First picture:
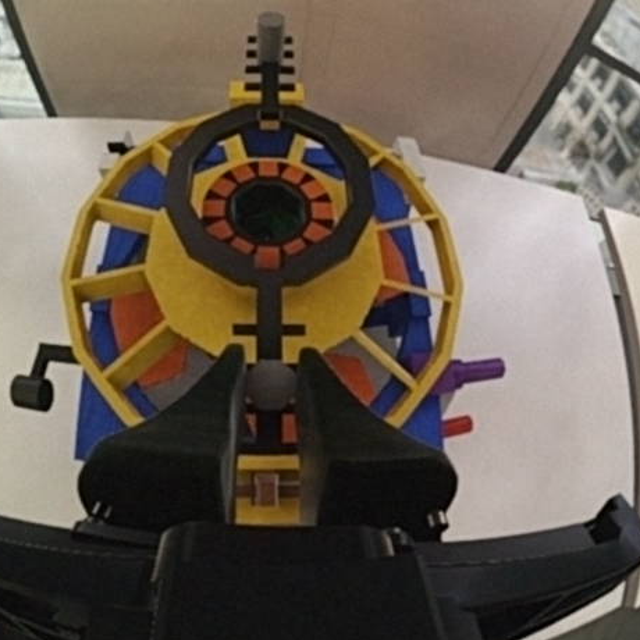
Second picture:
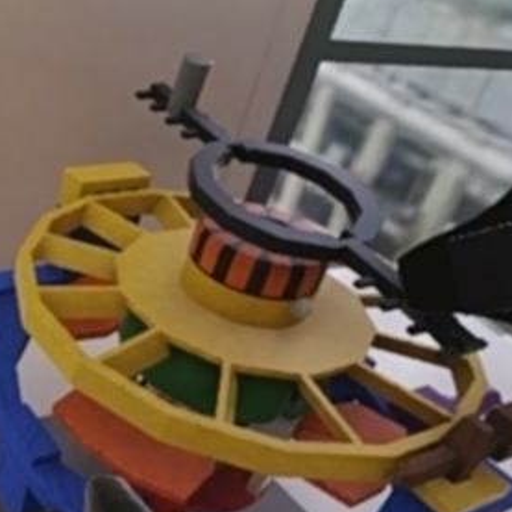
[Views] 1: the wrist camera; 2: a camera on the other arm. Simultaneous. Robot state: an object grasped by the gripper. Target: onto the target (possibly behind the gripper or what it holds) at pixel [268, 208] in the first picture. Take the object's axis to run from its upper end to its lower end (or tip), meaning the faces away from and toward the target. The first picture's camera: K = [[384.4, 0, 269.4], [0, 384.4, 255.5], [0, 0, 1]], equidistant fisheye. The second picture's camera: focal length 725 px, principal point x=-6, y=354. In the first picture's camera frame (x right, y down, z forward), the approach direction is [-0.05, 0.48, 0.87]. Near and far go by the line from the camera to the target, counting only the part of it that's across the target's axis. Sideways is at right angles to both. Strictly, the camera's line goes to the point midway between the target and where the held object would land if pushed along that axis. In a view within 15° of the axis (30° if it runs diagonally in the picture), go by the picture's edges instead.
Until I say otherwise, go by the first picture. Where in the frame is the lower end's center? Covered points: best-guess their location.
x=269, y=189
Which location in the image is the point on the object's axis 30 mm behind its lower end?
x=271, y=144
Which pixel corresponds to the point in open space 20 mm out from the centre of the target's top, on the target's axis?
x=270, y=180
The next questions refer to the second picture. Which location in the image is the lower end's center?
x=278, y=203
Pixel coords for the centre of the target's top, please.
x=266, y=231
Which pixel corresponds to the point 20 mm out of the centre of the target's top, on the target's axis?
x=282, y=192
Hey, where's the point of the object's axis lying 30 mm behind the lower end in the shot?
x=308, y=143
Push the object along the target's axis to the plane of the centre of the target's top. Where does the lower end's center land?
x=267, y=232
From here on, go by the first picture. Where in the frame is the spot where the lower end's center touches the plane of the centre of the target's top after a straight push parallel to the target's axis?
x=267, y=209
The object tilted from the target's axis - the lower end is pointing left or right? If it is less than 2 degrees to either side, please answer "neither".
neither
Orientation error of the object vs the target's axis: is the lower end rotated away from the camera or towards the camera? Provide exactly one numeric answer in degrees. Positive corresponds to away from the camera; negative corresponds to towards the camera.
7.0
